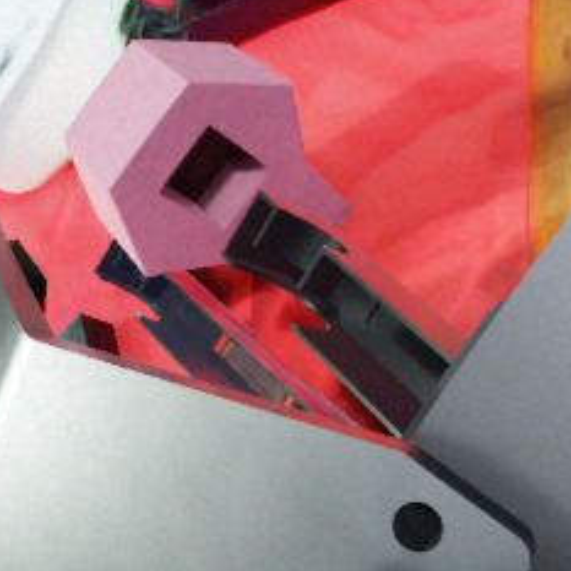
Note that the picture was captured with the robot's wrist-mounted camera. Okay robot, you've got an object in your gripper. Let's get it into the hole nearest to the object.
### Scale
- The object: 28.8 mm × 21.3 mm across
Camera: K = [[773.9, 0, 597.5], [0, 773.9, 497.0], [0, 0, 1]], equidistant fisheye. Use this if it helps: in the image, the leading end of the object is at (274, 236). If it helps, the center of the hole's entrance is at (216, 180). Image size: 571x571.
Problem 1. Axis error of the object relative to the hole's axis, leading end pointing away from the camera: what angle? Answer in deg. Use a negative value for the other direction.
4.8

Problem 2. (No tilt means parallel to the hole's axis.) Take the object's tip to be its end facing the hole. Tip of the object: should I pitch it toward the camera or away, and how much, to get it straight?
Toward, 4.8°

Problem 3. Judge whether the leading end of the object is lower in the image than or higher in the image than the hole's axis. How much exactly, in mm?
0.8 mm lower

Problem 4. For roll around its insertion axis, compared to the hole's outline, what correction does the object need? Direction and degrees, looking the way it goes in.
Clockwise 7.9°

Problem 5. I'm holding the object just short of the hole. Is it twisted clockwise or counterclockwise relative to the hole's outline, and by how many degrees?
Counterclockwise, 7.9 degrees.

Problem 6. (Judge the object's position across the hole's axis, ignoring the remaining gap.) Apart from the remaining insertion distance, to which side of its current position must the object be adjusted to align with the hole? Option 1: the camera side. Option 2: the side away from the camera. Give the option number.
1

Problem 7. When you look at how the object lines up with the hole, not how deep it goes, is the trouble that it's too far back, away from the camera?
Yes

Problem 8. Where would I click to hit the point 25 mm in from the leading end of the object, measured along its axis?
(317, 276)

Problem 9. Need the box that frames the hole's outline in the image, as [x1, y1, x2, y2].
[158, 124, 270, 230]

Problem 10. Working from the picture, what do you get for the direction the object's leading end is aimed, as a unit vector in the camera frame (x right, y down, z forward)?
[-0.71, -0.63, 0.32]

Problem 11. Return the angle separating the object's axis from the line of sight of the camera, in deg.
40.8

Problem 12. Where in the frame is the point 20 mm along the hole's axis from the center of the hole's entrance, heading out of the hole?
(246, 207)

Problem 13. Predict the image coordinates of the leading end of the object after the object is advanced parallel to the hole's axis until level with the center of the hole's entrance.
(218, 185)

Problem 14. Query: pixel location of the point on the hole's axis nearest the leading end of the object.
(272, 231)
